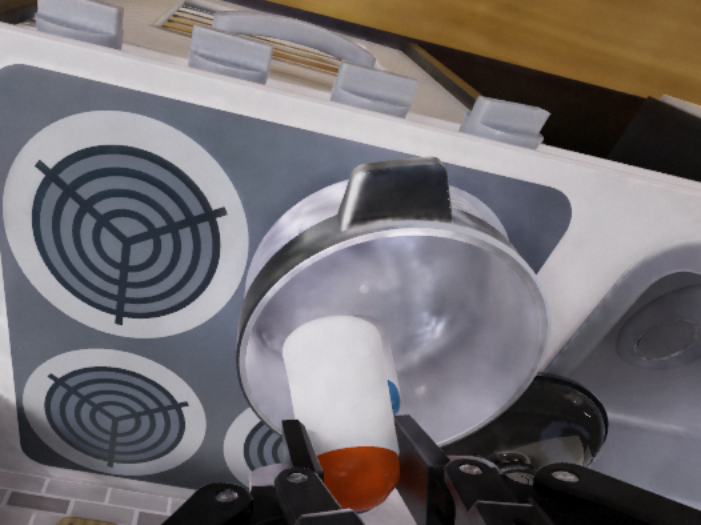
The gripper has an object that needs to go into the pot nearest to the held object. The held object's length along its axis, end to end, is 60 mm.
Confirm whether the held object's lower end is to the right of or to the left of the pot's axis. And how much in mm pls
left, 18.1 mm
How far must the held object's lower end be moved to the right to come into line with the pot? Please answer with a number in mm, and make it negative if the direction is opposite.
+18.1
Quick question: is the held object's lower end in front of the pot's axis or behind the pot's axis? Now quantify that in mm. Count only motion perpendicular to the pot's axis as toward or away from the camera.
in front, 32.4 mm
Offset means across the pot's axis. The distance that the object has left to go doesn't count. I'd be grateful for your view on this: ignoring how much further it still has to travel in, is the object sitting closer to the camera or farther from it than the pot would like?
closer
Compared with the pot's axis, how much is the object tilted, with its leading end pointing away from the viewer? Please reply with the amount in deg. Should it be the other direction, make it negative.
-19.6
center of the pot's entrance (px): (386,365)
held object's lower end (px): (329,339)
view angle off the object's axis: 58.2 degrees
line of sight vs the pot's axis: 42.6 degrees
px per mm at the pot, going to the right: 2.5
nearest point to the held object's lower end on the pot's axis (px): (393,392)
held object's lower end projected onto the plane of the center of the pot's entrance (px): (325,314)
